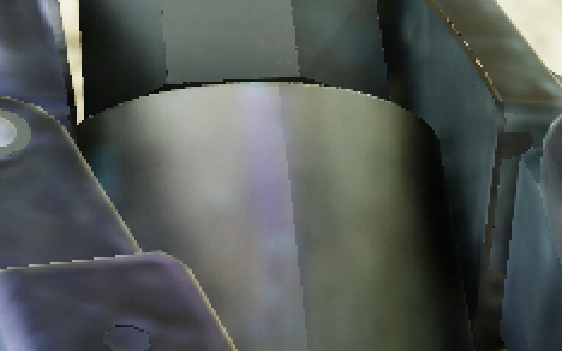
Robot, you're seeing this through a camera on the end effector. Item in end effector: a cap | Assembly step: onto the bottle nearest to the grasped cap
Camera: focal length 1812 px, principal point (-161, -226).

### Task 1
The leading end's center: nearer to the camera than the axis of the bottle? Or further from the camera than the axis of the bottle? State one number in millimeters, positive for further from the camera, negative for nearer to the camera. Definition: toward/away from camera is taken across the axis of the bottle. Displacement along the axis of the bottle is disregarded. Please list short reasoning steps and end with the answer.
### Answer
Leading end at (238, 161), bottle at (236, 137)
Gap along the axis ≈ 3.3 mm
Pushed straight on, it lands at (234, 123)
Its miss has a component of 13.8 px nearer to the camera
Scale that way ≈ 4.37 px/mm
Offset = 13.8 / 4.37 = 3.2 mm
Final answer: -3.2

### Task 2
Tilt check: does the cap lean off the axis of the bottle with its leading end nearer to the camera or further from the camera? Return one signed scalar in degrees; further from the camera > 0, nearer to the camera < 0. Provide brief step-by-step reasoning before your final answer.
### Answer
Leading end at (238, 161)
10 mm back along its center line: (250, 281)
If it were straight, that would be at (250, 282)
The difference has a component of 1.0 px nearer to the camera
At about 3.77 px/mm, that's 1.0 / 3.77 = 0.3 mm
Its back end leans asin(0.3 / 10) = 2° that way, so its leading end points further from the camera
Final answer: 2
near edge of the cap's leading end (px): (230, 81)
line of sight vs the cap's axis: 68°
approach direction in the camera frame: [0.02, -0.84, 0.54]
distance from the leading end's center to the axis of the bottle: 3.2 mm
